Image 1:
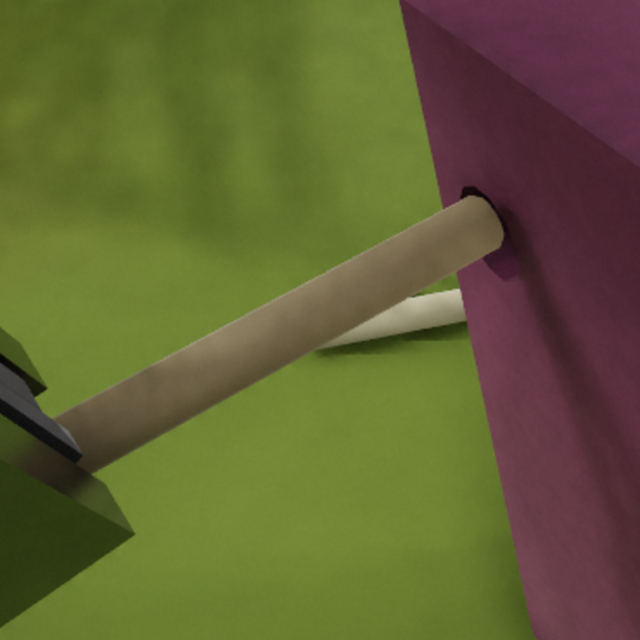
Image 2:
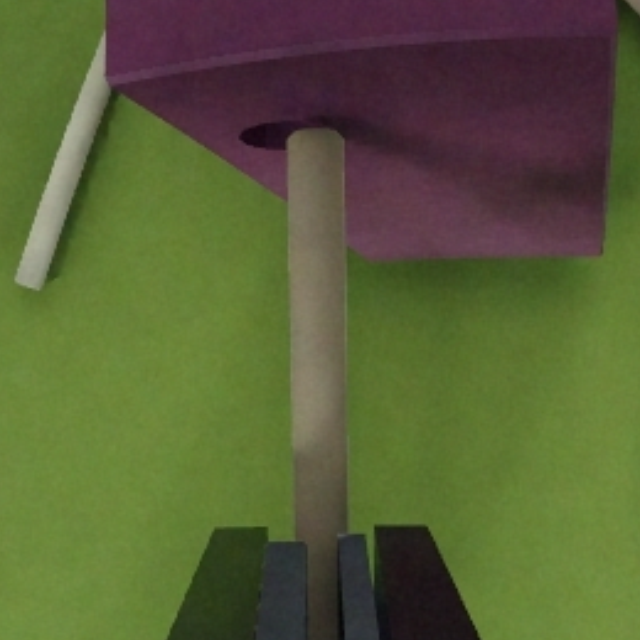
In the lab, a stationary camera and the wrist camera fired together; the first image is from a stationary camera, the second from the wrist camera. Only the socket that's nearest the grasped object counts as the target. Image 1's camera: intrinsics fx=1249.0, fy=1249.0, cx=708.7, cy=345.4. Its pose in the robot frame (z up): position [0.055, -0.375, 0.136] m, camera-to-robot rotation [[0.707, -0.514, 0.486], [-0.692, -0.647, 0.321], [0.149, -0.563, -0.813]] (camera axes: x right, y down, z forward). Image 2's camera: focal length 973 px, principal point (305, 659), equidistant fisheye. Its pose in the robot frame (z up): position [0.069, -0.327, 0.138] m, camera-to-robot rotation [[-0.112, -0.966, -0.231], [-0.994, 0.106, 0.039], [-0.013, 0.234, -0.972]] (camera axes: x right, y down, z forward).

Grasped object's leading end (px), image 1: (490, 218)
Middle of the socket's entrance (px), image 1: (489, 234)
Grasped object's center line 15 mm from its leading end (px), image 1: (300, 321)
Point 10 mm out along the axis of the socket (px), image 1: (371, 292)
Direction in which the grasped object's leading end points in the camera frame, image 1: [0.78, -0.50, 0.38]
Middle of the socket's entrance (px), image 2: (289, 136)
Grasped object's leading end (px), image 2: (315, 132)
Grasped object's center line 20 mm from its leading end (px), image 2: (319, 393)
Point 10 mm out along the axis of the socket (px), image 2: (292, 255)
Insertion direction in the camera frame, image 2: [-0.02, -0.97, -0.23]
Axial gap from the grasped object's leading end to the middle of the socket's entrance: 0.001 m
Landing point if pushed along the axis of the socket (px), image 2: (314, 117)
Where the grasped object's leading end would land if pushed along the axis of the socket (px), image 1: (505, 211)
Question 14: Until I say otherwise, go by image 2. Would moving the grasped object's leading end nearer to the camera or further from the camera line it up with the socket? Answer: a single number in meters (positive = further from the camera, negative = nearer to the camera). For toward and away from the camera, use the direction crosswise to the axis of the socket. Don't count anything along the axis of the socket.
+0.005
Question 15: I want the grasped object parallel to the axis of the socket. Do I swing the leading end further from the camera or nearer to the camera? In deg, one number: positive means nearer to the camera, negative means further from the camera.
-5
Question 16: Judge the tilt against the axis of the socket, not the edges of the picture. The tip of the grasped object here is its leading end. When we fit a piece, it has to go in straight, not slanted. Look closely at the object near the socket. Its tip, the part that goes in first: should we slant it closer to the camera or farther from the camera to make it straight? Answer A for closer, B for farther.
B
